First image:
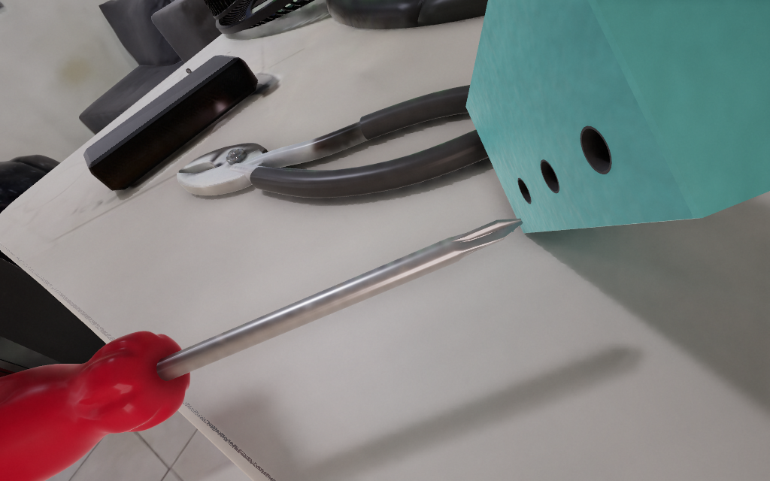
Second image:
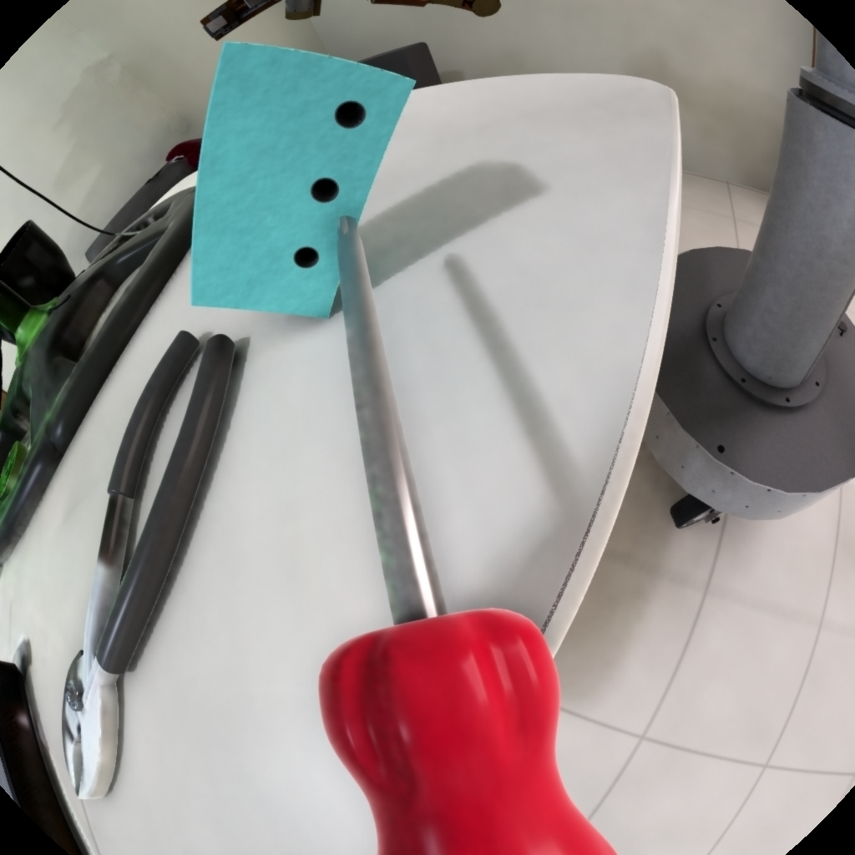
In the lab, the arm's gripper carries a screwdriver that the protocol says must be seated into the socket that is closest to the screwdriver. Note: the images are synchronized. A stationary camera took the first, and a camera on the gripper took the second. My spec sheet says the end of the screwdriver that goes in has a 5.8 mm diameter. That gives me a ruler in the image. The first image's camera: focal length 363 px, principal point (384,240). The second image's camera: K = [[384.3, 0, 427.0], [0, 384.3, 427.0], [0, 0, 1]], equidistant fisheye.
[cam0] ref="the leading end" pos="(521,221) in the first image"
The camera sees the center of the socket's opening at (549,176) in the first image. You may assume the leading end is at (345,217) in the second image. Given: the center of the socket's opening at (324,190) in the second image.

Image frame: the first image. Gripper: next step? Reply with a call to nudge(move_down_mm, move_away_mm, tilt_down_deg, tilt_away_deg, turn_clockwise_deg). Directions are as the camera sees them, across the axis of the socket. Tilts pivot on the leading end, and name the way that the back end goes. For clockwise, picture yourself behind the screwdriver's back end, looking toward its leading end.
nudge(-6.4, -3.5, 1, 1, 0)

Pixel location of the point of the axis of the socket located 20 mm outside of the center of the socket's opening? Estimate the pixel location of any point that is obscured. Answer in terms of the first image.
(459,215)

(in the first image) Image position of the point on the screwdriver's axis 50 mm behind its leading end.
(317,305)

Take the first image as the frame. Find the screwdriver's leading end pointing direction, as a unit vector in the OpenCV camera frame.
[0.91, -0.39, -0.11]

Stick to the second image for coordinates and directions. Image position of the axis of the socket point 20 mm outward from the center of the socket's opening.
(325,220)

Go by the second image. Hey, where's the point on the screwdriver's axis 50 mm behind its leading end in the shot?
(364,342)

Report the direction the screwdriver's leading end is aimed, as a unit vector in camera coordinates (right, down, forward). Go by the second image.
[-0.22, -0.81, 0.55]

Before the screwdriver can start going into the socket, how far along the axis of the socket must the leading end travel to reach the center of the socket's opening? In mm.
8 mm

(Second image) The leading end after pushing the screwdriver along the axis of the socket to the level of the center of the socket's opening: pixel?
(343,206)

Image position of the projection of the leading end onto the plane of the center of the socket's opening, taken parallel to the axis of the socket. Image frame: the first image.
(556,206)
